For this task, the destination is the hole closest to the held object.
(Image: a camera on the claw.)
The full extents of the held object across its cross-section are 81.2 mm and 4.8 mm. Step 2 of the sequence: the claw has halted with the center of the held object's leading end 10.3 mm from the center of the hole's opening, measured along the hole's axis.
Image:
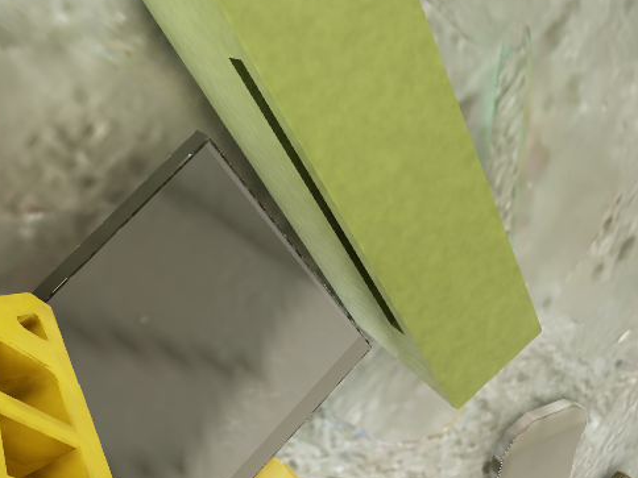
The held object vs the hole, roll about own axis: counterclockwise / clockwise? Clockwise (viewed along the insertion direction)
clockwise
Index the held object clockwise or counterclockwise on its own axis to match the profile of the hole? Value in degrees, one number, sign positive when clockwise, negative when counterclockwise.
-8.5
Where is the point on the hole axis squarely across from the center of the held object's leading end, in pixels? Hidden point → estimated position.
(295, 249)
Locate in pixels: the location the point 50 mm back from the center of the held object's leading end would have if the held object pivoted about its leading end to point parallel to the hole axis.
(122, 414)
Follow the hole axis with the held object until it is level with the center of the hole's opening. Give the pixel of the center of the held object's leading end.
(337, 230)
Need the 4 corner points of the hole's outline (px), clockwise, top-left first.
(228, 57), (241, 59), (406, 336), (390, 324)
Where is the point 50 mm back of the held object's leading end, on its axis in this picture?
(138, 433)
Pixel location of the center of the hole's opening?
(331, 218)
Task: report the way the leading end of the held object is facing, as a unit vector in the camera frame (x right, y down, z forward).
[0.70, -0.71, 0.12]
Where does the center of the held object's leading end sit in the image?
(302, 260)
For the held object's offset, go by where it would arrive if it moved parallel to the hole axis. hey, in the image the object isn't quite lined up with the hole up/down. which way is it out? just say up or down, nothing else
down
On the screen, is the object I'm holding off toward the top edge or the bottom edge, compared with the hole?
bottom
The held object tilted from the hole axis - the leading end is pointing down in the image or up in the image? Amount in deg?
up, 5.9°
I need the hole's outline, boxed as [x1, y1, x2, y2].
[228, 57, 406, 336]
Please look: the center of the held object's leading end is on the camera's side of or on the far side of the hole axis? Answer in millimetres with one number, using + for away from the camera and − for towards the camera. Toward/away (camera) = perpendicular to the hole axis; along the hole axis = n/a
2.7
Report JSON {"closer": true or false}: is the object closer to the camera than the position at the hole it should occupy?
{"closer": false}
